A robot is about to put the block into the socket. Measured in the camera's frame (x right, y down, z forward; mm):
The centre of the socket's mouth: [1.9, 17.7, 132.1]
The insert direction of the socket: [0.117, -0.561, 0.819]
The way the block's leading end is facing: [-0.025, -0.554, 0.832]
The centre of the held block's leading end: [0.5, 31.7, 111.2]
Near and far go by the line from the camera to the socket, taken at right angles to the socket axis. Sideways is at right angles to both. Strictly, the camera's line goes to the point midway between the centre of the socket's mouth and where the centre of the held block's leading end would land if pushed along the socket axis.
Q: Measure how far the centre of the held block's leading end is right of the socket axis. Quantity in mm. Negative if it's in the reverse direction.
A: 1
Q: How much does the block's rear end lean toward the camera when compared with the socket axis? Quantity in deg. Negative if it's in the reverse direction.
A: 2
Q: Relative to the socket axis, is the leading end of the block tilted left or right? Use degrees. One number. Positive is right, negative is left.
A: -8
